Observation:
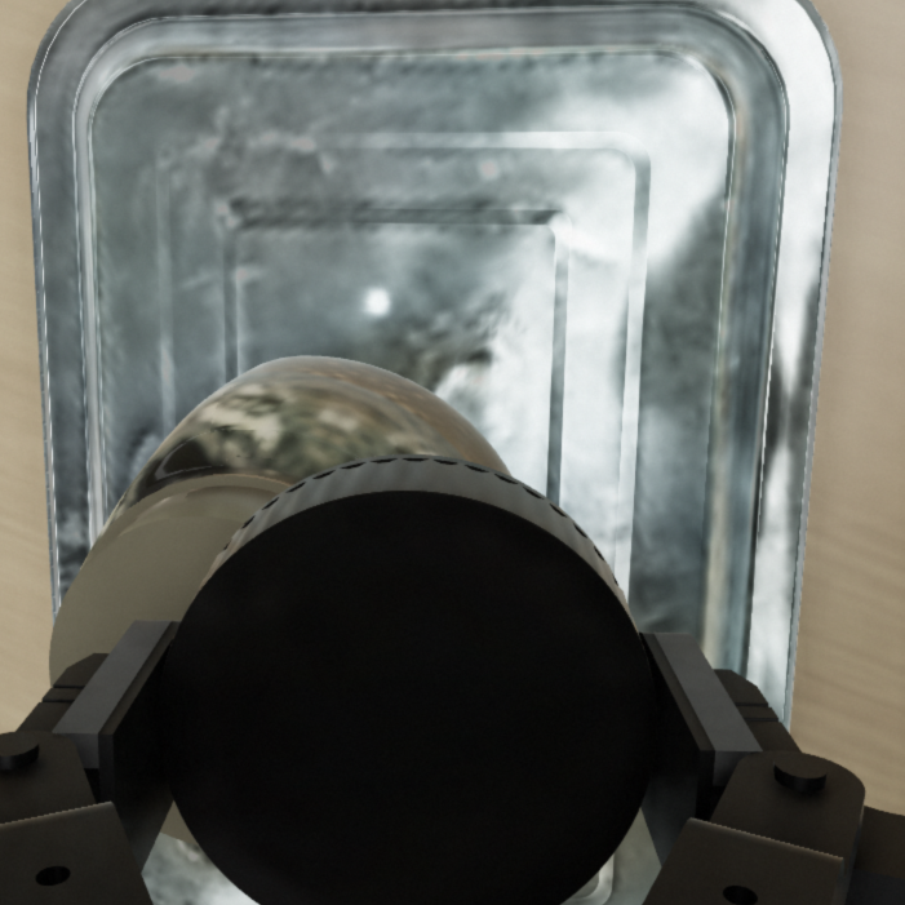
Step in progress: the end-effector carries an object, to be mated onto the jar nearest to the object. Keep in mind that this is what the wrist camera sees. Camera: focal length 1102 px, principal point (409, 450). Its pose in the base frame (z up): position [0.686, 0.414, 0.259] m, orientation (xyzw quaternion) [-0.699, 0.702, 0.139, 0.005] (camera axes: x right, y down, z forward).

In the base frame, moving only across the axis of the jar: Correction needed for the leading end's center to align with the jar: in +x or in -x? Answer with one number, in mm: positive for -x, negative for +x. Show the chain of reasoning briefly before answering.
Move right ≈ -33.3 mm, along [-0.02, -1.00, 0.00]
Move down in the image ≈ 8.5 mm, along [-1.00, 0.02, 0.00]
x: -33.3 × -0.02 + 8.5 × -1.0 = -7.8 mm
So: 7.8

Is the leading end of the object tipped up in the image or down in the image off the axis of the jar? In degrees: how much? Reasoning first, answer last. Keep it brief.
Leading end at (411, 670)
10 mm back along its center line: (409, 701)
If it were straight, that would be at (396, 698)
The difference has a component of 1.9 px down in the image
At about 7.04 px/mm, that's 1.9 / 7.04 = 0.3 mm
Its back end leans asin(0.3 / 10) = 2° that way, so its leading end points up in the image
So: up, 2 degrees

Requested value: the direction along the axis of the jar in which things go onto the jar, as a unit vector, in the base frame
[0.00, 0.00, -1.00]

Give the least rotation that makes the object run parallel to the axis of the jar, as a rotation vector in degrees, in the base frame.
[-10, 2, 0]

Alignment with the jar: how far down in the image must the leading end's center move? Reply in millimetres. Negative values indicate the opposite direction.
8.5

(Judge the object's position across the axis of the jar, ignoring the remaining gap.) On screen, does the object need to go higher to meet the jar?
No

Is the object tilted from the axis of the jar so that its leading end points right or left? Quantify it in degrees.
left, 10 degrees

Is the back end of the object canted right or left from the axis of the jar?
right

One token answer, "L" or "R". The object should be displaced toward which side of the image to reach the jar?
L

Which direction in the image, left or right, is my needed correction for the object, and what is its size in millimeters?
Left, 33.3 mm

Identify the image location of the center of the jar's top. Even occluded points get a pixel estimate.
(210, 687)

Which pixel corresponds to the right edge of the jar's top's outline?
(384, 702)

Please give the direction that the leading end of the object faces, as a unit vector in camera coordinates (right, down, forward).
[0.02, -0.22, 0.98]

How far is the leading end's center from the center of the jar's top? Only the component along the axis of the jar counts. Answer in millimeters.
7.2 mm

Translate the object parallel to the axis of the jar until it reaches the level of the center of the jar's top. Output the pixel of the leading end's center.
(420, 651)
